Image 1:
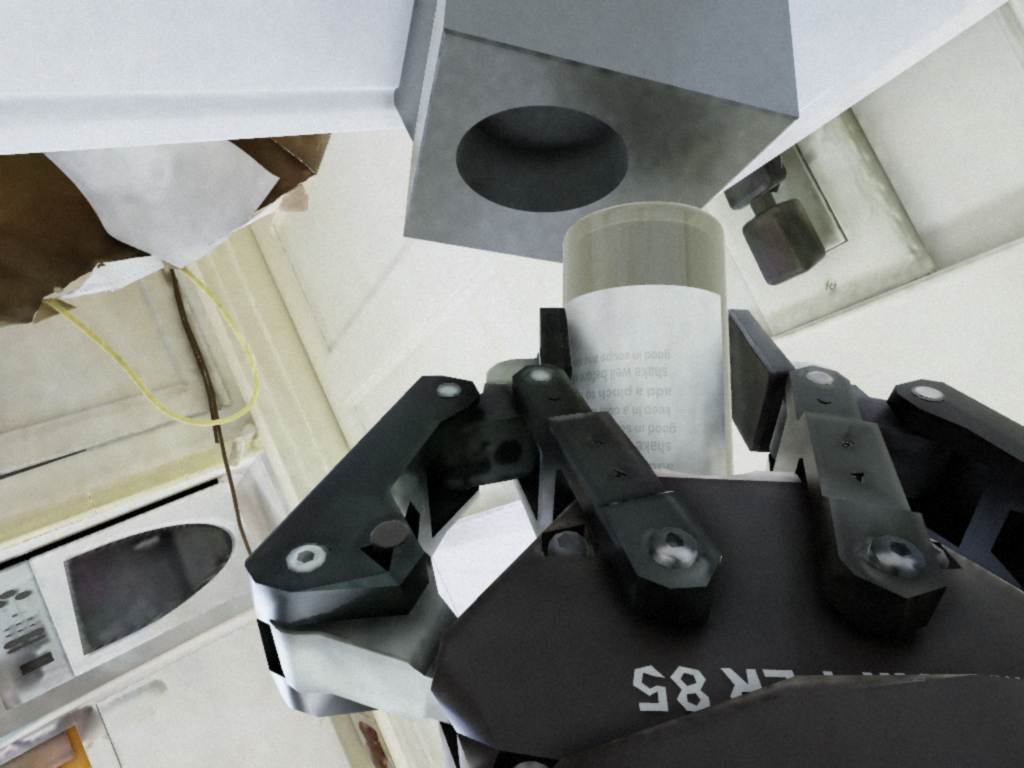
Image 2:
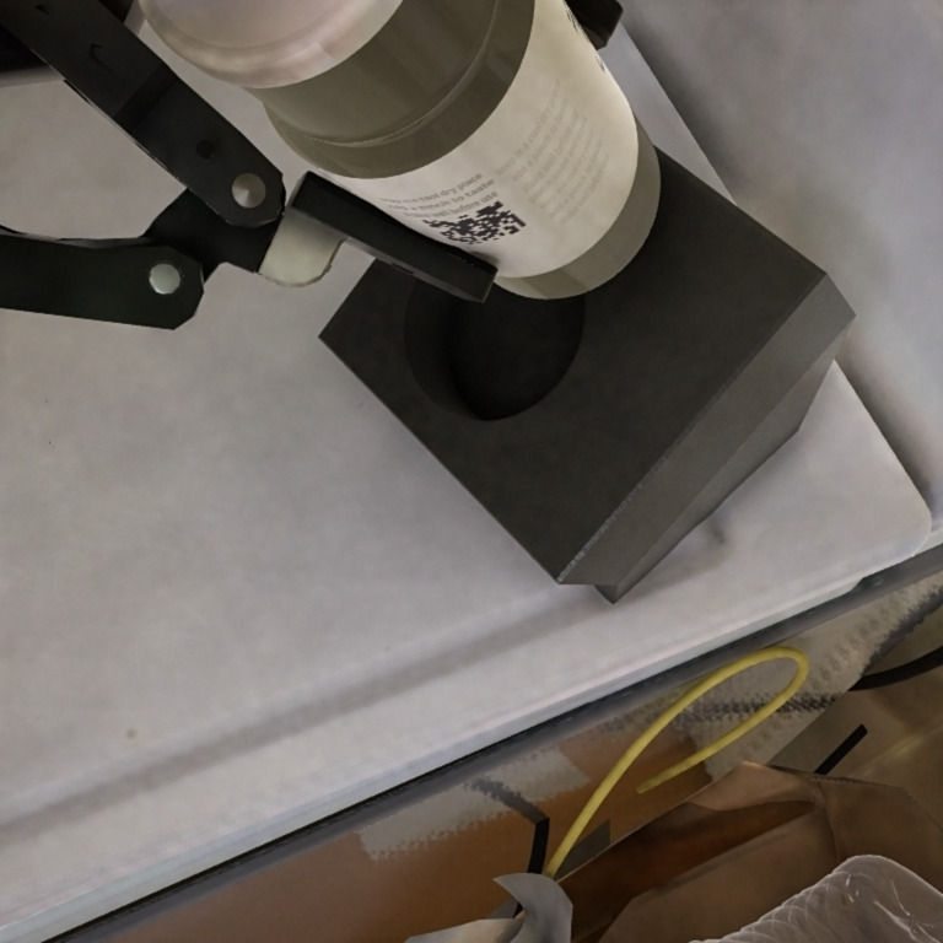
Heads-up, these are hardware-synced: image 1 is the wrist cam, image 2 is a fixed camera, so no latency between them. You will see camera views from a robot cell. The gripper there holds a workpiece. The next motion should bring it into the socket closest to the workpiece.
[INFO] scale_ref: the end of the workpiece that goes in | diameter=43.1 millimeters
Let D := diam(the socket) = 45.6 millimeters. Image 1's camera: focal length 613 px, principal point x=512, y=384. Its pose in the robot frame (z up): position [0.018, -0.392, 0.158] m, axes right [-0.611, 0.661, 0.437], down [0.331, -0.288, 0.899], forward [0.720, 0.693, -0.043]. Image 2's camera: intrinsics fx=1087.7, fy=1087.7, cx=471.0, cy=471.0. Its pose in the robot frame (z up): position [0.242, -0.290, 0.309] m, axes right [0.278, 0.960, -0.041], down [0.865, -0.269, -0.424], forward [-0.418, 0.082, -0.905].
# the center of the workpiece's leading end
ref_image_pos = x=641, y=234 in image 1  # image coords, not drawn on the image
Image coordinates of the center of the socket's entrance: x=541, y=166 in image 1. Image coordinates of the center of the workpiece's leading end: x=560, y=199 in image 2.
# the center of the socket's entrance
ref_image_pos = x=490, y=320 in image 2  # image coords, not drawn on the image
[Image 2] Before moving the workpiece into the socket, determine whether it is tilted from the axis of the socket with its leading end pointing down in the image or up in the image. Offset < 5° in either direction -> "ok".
ok
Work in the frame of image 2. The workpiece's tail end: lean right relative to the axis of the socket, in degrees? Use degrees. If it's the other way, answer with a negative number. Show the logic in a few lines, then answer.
Leading end at x=560, y=199
50 mm back along its center line: x=468, y=106
If it were straight, that would be at x=441, y=104
The difference has a component of 26.4 px right
At about 5.45 px/mm, that's 26.4 / 5.45 = 4.8 mm
Its tail end leans asin(4.8 / 50) = 6° that way, so its leading end points left
Answer: 6
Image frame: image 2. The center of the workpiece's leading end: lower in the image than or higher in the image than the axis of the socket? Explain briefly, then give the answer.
Leading end at x=560, y=199, socket at x=490, y=320
Gap along the axis ≈ 13.0 mm
Pushed straight in, it lands at x=583, y=218
Its miss has a component of 88.3 px up in the image
Scale that way ≈ 4.4 px/mm
Offset = 88.3 / 4.4 = 20.1 mm
Answer: higher
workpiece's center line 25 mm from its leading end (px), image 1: x=642, y=321
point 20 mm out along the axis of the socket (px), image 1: x=539, y=233
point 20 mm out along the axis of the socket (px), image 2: x=447, y=299
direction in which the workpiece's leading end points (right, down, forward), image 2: [0.38, 0.07, 0.92]
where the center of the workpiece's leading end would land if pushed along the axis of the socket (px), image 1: x=641, y=192
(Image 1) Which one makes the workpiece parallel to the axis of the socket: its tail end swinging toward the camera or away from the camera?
toward
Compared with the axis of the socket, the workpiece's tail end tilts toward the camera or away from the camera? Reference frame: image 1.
away
